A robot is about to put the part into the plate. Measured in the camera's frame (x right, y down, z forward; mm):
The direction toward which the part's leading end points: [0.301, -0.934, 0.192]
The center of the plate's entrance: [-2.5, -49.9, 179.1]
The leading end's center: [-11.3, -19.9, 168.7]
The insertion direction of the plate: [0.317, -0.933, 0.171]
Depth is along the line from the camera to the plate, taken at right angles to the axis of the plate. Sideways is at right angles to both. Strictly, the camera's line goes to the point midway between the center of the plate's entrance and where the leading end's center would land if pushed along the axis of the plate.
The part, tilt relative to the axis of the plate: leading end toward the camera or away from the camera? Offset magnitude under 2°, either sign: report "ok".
ok

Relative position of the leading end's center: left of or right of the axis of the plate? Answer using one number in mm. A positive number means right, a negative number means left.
+0.8

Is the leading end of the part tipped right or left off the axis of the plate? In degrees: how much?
Left, 1°

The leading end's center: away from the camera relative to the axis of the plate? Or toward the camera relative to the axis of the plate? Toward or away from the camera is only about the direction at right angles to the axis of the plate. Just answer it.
Toward
